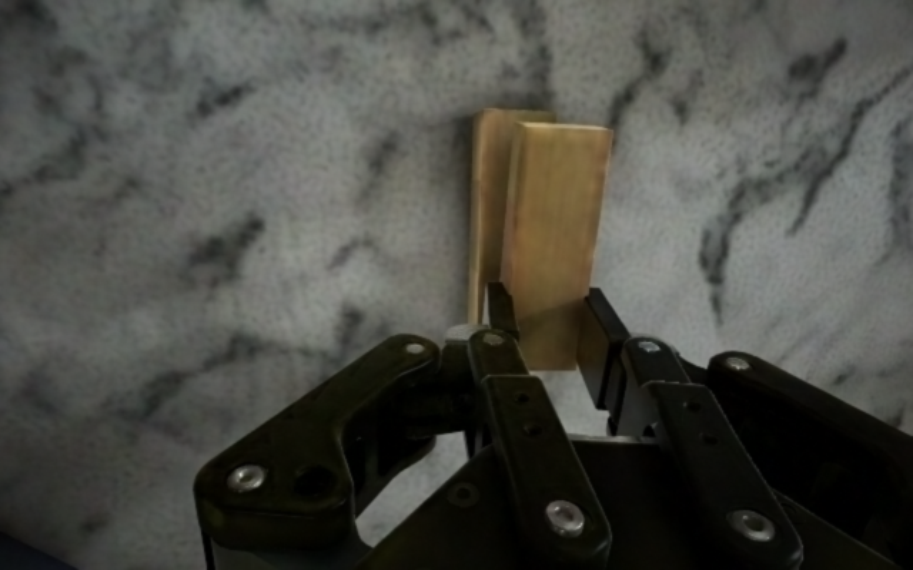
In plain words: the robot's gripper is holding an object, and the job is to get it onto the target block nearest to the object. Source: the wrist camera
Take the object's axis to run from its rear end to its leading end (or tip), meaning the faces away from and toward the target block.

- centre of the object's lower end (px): (540, 245)

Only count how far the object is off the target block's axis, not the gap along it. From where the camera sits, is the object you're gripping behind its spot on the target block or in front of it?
Behind

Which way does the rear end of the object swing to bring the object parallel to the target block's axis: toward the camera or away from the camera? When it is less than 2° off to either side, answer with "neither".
neither
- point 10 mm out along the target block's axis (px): (525, 232)
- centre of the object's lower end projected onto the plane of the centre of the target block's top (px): (532, 242)
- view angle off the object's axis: 23.0°
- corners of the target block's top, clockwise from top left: (481, 107), (559, 110), (546, 336), (475, 339)
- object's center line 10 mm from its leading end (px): (549, 255)
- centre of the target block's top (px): (516, 228)
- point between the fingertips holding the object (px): (538, 312)
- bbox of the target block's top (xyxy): [475, 107, 559, 339]
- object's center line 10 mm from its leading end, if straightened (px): (552, 250)

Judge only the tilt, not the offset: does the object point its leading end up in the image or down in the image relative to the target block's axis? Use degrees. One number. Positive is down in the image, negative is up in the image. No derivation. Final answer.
-10.3

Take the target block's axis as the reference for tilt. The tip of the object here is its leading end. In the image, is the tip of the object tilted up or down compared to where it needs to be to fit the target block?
up
